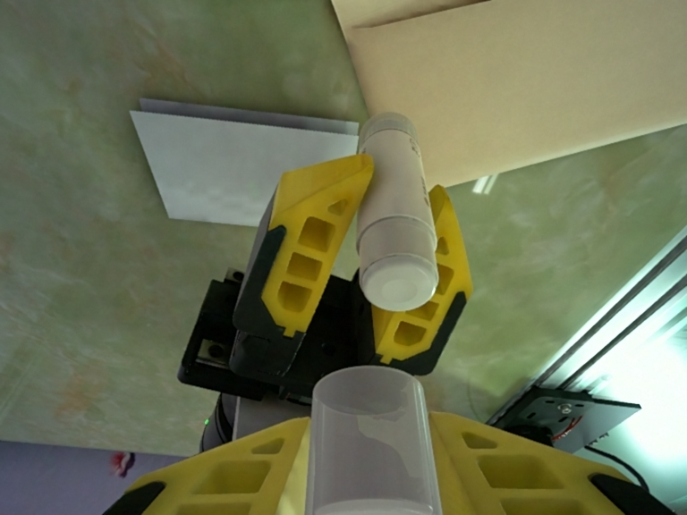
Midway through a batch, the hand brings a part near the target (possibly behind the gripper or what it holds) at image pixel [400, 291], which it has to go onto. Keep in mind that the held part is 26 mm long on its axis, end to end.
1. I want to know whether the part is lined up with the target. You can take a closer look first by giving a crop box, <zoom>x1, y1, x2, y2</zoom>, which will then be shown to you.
<zoom>230, 145, 600, 515</zoom>
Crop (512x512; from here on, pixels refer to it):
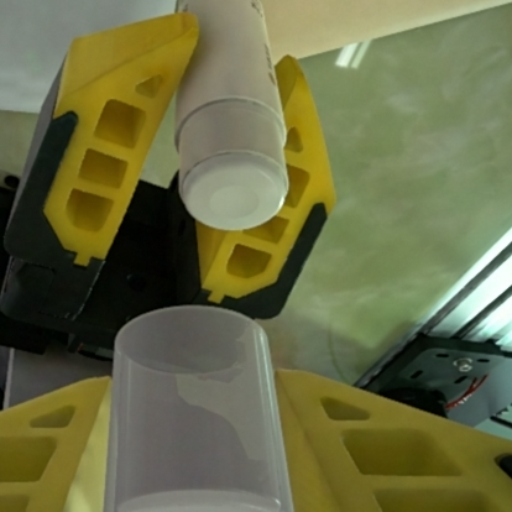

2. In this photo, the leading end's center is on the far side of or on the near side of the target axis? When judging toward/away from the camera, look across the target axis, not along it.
Far side

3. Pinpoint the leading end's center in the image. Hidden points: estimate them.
(190, 343)

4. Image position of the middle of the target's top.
(235, 202)

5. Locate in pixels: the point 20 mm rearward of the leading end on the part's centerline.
(196, 476)

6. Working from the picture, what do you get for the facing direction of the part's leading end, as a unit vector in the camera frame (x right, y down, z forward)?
[0.01, -0.71, 0.71]

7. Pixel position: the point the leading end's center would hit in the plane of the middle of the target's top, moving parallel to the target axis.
(188, 210)

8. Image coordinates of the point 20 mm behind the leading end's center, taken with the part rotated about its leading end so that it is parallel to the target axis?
(193, 476)
